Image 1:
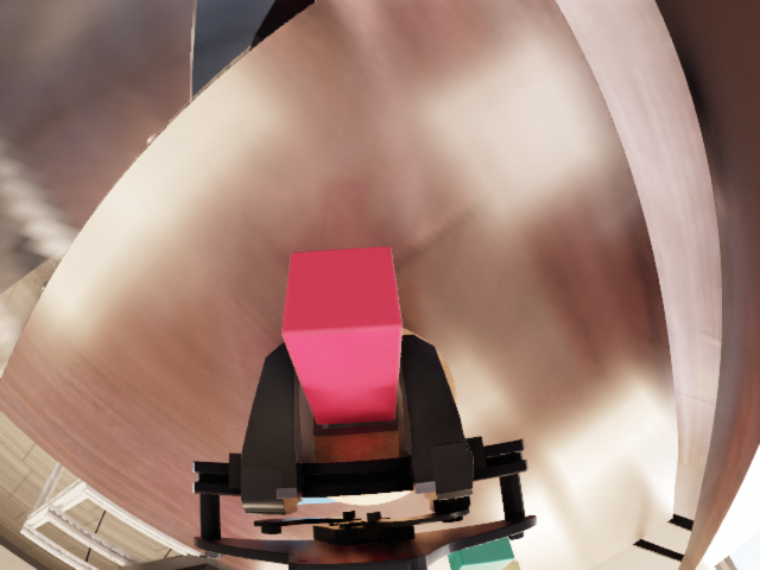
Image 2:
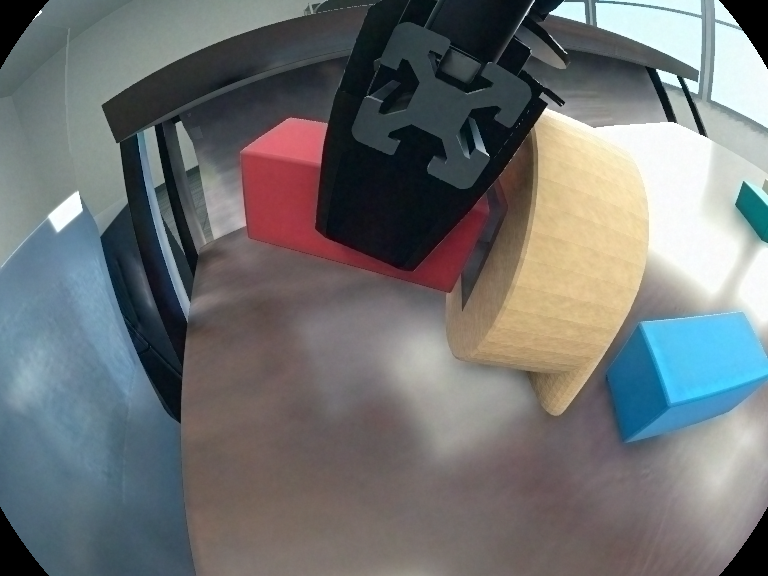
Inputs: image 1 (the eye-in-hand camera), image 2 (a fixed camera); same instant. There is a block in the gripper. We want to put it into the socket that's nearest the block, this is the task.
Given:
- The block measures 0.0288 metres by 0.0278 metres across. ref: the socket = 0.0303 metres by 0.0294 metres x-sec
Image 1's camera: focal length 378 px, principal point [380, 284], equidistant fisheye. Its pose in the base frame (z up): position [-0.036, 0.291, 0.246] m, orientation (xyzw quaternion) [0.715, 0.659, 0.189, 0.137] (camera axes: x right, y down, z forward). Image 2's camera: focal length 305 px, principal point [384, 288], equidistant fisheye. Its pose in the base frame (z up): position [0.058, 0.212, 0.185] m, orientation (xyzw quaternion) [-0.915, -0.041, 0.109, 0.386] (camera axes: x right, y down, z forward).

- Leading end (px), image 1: [354, 390]
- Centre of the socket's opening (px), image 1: [359, 392]
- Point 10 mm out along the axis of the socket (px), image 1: [357, 379]
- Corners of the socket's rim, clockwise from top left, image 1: [321, 365], [394, 358], [403, 422], [321, 429]
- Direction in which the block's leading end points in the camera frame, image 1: [0.00, 0.67, 0.75]
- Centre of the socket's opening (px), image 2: [477, 226]
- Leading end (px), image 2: [468, 226]
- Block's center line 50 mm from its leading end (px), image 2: [298, 181]
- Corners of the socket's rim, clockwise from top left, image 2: [486, 161], [502, 211], [464, 298], [461, 236]
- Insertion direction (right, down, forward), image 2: [0.98, 0.19, -0.03]
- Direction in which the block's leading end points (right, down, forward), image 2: [0.96, 0.27, 0.02]
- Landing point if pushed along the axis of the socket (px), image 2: [478, 228]
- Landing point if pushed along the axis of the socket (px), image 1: [355, 394]
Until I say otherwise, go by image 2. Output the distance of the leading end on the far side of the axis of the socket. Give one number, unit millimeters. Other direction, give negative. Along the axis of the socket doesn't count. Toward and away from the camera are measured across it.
-2.0
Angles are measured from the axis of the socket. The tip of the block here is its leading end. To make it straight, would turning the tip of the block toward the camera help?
Yes
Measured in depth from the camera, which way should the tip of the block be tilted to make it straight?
Toward the camera
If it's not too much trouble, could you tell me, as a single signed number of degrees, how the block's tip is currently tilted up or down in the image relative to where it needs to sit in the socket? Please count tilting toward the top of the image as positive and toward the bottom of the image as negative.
-5°
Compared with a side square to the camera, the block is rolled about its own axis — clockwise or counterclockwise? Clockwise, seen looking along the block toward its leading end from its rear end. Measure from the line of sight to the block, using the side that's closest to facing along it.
Clockwise
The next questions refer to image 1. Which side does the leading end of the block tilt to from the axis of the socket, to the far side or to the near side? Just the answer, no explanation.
Far side
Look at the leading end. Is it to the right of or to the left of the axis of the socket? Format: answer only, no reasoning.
Left
